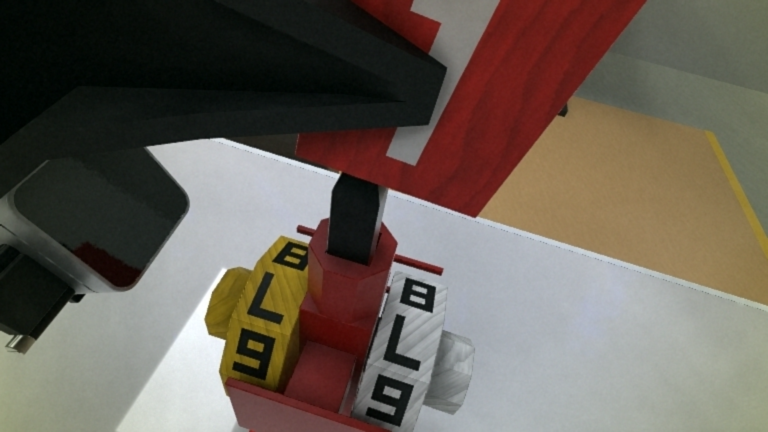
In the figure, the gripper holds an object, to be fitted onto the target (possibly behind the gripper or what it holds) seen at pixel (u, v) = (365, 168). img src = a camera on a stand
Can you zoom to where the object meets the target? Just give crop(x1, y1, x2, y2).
crop(260, 0, 530, 270)
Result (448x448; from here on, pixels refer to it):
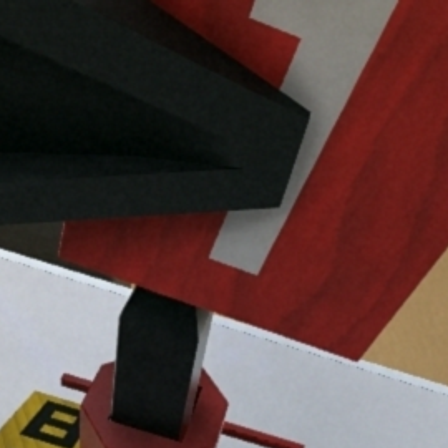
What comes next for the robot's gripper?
Tilt the object's rear end 9° to the left and 4° away from the viewer, pivoting on its bottom. Turn it 10° clockwise, as seen from its rear end. Move the object 6.3 mm to the left and 2.4 mm away from the viewer. Then slide it straight on.
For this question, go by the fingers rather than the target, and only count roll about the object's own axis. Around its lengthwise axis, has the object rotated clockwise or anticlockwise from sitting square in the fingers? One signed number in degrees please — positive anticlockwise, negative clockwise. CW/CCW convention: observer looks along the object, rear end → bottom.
2
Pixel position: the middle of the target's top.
(174,278)
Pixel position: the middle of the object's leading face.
(223,263)
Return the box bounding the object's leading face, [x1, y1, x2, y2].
[56, 170, 361, 364]
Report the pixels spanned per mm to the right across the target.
7.0
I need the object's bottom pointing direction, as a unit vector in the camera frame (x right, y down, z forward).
[-0.29, 0.59, 0.76]
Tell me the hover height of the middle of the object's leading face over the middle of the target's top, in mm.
6.3
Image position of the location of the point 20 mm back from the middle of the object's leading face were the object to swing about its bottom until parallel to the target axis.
(252,125)
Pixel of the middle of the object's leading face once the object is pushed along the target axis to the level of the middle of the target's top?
(215,298)
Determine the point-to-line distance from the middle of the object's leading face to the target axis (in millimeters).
6.7
